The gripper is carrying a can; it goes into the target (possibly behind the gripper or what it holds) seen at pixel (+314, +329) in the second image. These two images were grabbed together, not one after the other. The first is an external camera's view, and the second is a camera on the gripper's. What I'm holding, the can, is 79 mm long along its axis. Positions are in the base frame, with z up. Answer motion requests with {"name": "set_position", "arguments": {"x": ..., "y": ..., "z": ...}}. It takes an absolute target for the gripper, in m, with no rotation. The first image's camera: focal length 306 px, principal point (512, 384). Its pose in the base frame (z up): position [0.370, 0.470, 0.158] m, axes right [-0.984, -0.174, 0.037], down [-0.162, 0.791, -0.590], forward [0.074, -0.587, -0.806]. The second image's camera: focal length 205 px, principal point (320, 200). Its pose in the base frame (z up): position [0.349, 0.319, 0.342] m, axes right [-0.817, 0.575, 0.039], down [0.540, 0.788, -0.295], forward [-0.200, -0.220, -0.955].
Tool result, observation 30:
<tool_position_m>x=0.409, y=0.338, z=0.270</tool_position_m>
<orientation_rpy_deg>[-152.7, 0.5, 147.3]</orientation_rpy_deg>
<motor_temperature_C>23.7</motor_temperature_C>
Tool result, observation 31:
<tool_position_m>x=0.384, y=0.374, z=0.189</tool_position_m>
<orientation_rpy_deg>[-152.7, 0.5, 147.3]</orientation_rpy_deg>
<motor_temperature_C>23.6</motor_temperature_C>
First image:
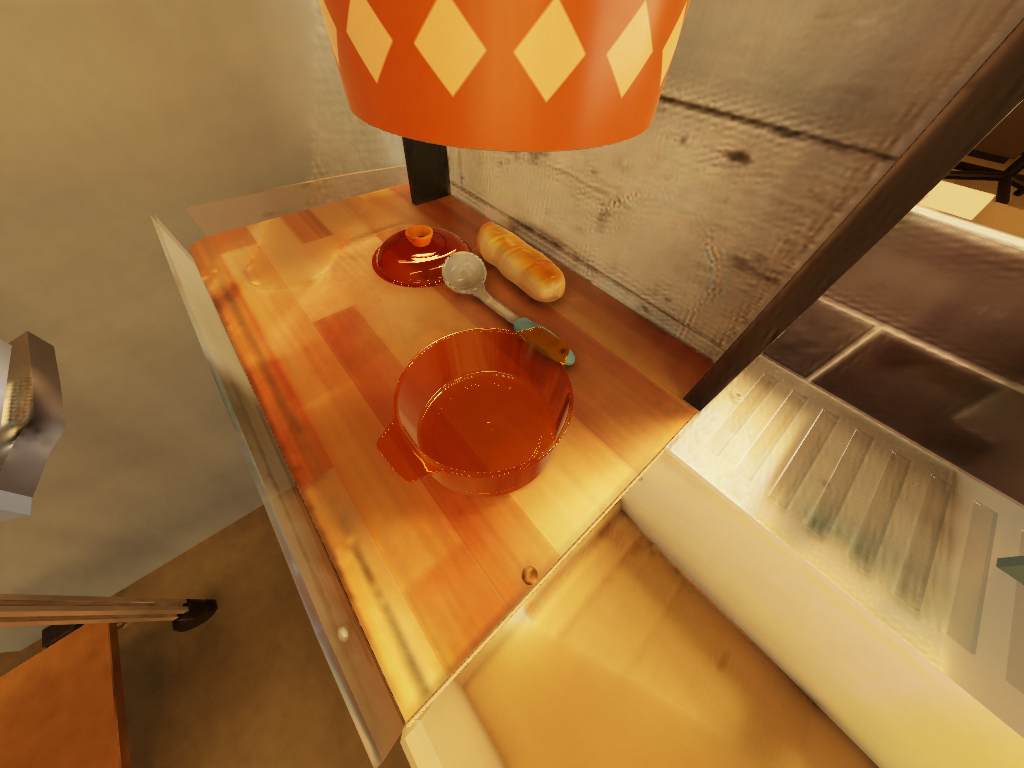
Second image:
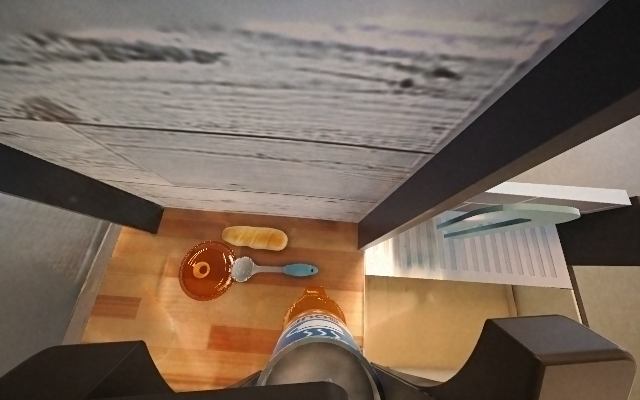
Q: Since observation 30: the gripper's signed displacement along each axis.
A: x=-0.025, y=0.036, z=-0.081
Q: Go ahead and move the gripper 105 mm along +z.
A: {"name": "set_position", "arguments": {"x": 0.384, "y": 0.374, "z": 0.294}}
